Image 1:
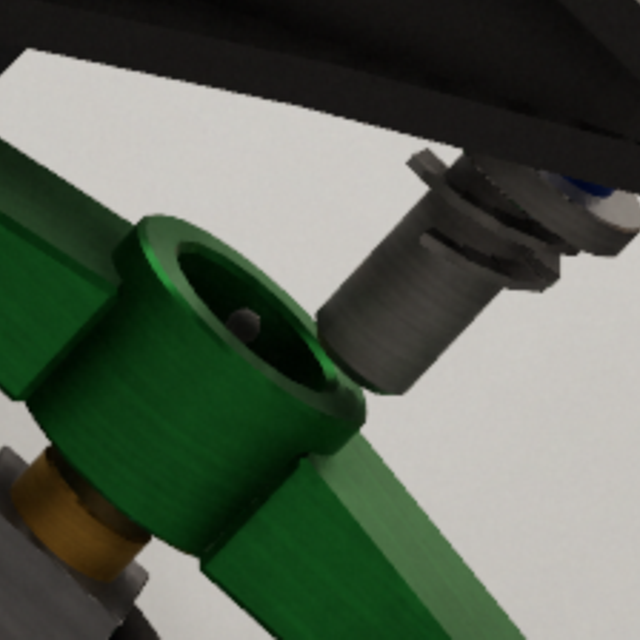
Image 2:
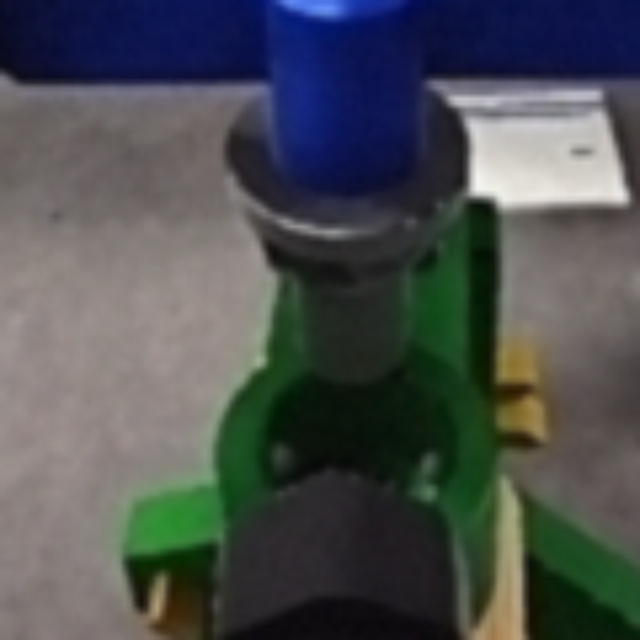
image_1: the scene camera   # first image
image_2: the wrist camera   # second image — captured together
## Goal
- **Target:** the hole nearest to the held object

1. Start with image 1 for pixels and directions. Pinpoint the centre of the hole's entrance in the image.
(256, 317)
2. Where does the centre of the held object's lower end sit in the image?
(351, 362)
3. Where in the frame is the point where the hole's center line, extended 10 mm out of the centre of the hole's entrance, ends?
(323, 245)
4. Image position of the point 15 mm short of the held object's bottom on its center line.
(450, 255)
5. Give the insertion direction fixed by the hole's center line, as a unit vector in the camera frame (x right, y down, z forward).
[-0.65, 0.71, 0.25]
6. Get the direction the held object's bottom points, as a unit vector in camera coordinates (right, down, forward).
[-0.64, 0.71, 0.28]
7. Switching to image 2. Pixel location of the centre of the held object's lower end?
(352, 347)
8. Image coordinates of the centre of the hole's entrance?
(355, 442)
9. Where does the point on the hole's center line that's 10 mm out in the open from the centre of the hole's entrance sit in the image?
(351, 380)
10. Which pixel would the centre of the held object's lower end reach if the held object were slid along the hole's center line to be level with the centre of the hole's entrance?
(354, 364)
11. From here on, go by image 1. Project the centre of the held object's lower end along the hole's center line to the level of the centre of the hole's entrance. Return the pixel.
(332, 382)
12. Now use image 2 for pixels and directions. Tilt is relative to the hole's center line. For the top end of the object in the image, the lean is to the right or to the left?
right
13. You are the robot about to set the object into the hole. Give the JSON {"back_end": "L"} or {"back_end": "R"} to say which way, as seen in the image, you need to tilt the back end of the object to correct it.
{"back_end": "L"}
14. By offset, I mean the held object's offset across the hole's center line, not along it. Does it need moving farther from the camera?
No.
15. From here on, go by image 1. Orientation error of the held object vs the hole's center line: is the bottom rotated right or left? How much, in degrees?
1 degree right
